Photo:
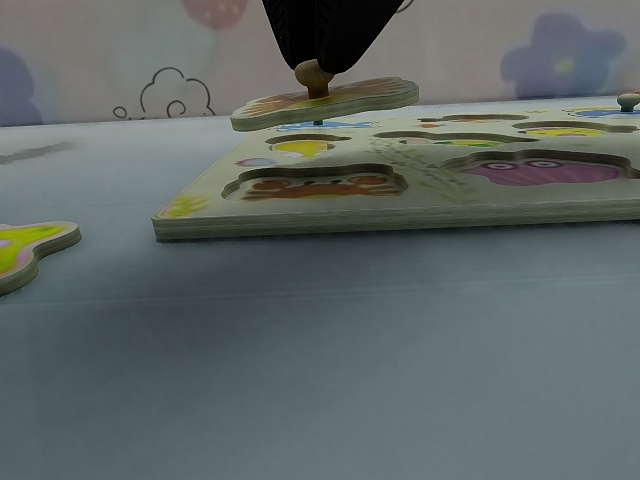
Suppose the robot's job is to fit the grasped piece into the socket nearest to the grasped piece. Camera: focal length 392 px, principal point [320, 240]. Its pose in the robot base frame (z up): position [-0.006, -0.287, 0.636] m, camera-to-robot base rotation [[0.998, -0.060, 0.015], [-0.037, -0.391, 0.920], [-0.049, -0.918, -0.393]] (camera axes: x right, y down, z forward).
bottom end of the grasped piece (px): [323, 107]
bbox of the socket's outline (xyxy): [220, 163, 409, 201]
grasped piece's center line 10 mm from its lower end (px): [319, 75]
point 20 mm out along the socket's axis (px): [311, 119]
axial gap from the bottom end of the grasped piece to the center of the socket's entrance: 23.0 mm
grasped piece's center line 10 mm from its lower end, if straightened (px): [322, 74]
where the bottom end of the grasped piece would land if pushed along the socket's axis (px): [326, 174]
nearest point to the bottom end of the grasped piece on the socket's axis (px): [311, 109]
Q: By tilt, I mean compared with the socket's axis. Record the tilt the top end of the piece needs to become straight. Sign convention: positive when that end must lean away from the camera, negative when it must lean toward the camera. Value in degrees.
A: 5°
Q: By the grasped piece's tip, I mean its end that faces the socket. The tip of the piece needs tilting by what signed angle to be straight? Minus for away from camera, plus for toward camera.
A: +5°
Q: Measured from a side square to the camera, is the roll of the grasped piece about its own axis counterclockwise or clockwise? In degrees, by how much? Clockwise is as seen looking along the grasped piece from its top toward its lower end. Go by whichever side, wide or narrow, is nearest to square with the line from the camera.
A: clockwise, 3 deg
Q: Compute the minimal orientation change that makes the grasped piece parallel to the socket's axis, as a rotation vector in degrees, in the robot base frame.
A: [-5, 6, 0]
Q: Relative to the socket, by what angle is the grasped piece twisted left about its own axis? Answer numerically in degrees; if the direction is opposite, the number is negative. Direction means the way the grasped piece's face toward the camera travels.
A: 0
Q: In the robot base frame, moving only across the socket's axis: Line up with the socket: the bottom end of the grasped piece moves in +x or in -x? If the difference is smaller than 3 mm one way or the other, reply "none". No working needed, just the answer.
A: -x
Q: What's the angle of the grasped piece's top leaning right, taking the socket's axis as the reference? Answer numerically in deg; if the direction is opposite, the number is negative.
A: -6
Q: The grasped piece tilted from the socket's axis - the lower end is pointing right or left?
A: right
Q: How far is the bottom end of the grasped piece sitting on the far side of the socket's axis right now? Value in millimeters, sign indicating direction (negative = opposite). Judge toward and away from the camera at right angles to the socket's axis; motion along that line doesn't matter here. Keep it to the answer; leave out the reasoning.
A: 6.7
